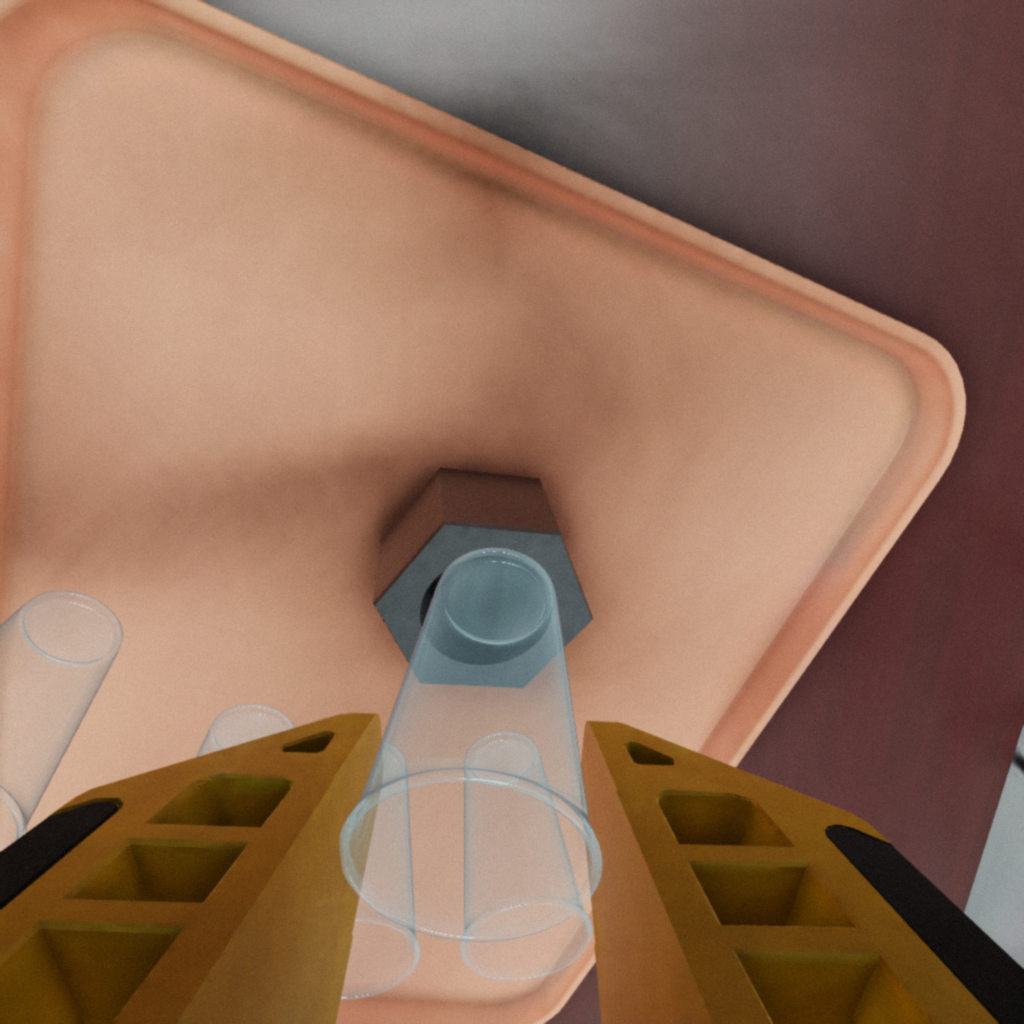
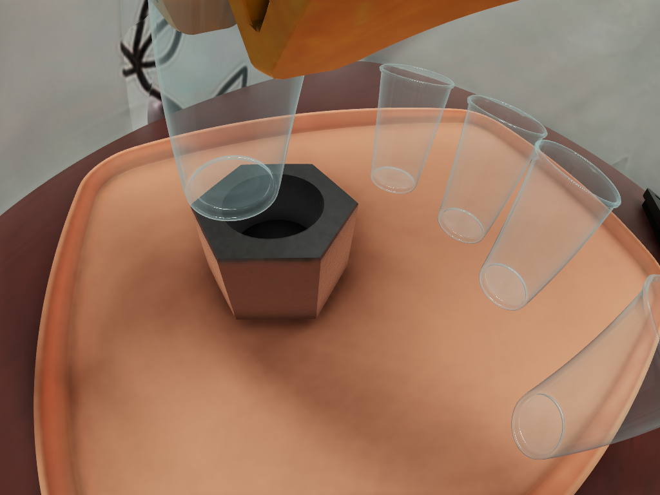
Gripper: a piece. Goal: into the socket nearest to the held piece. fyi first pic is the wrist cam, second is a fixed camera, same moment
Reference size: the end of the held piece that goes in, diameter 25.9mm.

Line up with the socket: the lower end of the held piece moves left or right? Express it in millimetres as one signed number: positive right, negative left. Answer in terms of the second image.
10.1

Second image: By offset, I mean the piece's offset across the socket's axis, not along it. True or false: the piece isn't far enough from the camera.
True

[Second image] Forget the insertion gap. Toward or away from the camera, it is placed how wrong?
Too much toward the camera

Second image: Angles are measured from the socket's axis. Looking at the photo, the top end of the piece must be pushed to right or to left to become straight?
left

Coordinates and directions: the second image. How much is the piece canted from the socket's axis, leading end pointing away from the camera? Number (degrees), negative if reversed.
7.9

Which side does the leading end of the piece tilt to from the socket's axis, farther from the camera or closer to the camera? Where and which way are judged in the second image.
farther
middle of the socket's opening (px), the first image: x=487, y=613
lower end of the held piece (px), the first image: x=496, y=598
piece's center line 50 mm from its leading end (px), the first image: x=472, y=831
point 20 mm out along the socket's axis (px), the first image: x=496, y=675
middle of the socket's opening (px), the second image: x=272, y=202
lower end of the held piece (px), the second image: x=232, y=185
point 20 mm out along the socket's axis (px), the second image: x=269, y=137
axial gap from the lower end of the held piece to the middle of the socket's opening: 10.5 mm
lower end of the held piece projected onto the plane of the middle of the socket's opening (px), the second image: x=237, y=217
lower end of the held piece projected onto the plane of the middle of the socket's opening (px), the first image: x=491, y=569

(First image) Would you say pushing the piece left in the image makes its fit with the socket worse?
No

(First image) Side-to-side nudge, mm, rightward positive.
-2.3 mm
